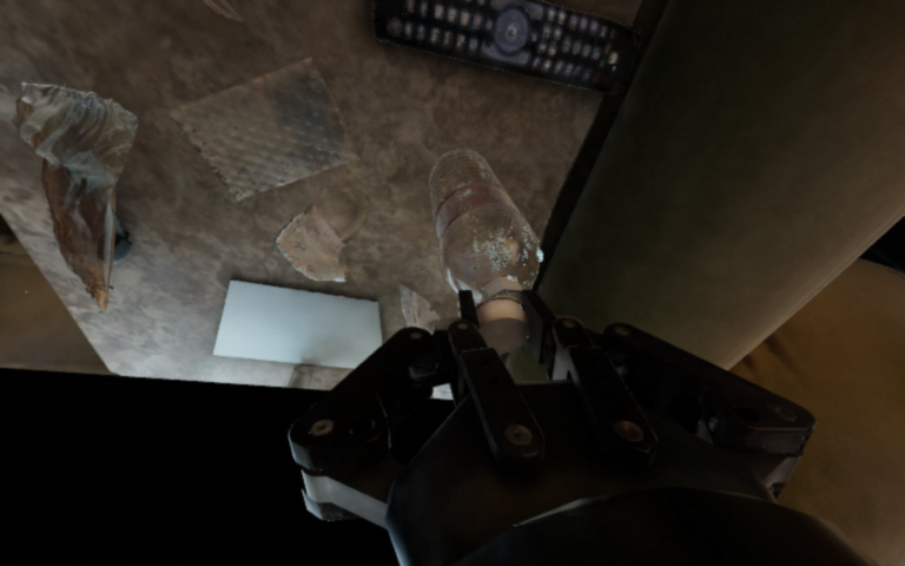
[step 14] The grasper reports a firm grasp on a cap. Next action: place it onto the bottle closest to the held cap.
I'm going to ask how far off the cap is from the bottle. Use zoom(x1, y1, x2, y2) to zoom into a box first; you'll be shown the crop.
zoom(420, 260, 550, 390)
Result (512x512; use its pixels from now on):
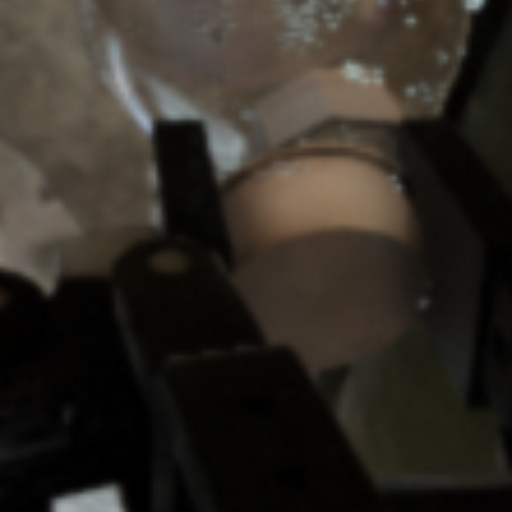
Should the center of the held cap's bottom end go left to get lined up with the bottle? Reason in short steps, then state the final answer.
Leading end at (304, 225), bottle at (338, 182)
Gap along the axis ≈ 11.5 mm
Pushed straight on, it lands at (285, 168)
Its miss has a component of 45.7 px left
Scale that way ≈ 7.11 px/mm
Offset = 45.7 / 7.11 = 6.4 mm
So: No
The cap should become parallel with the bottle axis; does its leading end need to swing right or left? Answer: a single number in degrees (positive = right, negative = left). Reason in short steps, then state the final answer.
Leading end at (304, 225)
10 mm back along its center line: (321, 281)
If it were straight, that would be at (321, 280)
The difference has a component of 0.6 px left
At about 7.91 px/mm, that's 0.6 / 7.91 = 0.1 mm
Its rear end leans asin(0.1 / 10) = 1° that way, so its leading end points right
So: -1
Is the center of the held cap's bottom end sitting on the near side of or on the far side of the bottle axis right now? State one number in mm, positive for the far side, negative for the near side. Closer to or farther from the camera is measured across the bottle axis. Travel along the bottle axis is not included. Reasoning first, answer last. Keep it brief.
Leading end at (304, 225), bottle at (338, 182)
Gap along the axis ≈ 11.5 mm
Pushed straight on, it lands at (285, 168)
Its miss has a component of 29.6 px to the near side
Scale that way ≈ 5.08 px/mm
Offset = 29.6 / 5.08 = 5.8 mm
So: -5.8
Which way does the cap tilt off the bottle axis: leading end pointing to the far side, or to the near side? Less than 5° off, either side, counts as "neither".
neither
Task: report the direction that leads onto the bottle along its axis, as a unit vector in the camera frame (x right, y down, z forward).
[-0.11, -0.61, 0.78]
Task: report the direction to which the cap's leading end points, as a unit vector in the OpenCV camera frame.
[-0.11, -0.62, 0.78]
